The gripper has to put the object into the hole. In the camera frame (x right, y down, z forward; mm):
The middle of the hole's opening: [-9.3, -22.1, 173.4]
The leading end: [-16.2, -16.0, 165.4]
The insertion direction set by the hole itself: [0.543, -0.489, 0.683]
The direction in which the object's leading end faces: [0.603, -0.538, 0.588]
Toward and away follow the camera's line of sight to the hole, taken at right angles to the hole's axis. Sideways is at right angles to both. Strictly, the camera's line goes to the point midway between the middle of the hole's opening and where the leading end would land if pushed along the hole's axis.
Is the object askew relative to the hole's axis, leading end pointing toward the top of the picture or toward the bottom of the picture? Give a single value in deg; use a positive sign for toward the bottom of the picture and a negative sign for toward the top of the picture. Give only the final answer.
-1
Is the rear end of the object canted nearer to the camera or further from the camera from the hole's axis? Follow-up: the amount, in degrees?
further, 7 deg
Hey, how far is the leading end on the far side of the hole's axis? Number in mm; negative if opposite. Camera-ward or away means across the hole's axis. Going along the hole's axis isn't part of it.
0.4
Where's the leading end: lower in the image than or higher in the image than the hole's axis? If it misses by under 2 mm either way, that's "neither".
neither
